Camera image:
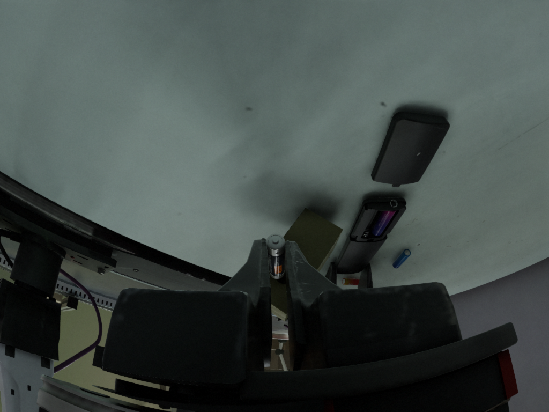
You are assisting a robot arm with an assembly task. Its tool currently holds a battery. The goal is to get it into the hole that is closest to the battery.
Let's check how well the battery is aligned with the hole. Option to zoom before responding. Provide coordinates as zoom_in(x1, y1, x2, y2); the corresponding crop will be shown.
zoom_in(230, 230, 330, 330)
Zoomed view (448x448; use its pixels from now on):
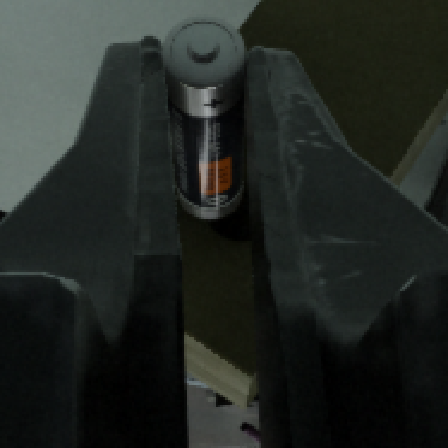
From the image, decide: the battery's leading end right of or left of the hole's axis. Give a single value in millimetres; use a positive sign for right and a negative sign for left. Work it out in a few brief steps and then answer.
Leading end at (210, 190), hole at (242, 202)
Gap along the axis ≈ 6.9 mm
Pushed straight in, it lands at (210, 204)
Its miss has a component of 32.0 px left
Scale that way ≈ 6.4 px/mm
Offset = 32.0 / 6.4 = 5.0 mm
=> -5.0
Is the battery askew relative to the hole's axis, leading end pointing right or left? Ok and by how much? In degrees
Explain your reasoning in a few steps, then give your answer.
Leading end at (210, 190)
30 mm back along its center line: (205, 98)
If it were straight, that would be at (209, 115)
The difference has a component of 5.1 px left
At about 7.81 px/mm, that's 5.1 / 7.81 = 0.7 mm
Its rear end leans asin(0.7 / 30) = 1° that way, so its leading end points right
=> 1° right
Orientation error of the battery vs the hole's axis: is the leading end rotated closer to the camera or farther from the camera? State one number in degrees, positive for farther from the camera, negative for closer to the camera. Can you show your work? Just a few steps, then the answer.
Leading end at (210, 190)
30 mm back along its center line: (205, 98)
If it were straight, that would be at (209, 115)
The difference has a component of 17.3 px farther from the camera
At about 7.21 px/mm, that's 17.3 / 7.21 = 2.4 mm
Its rear end leans asin(2.4 / 30) = 5° that way, so its leading end points closer to the camera
=> -5
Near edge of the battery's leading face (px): (208, 221)
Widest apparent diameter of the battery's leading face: 67 px
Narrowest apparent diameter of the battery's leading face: 61 px
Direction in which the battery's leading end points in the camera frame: [0.03, 0.61, 0.79]
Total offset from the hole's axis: 5.0 mm
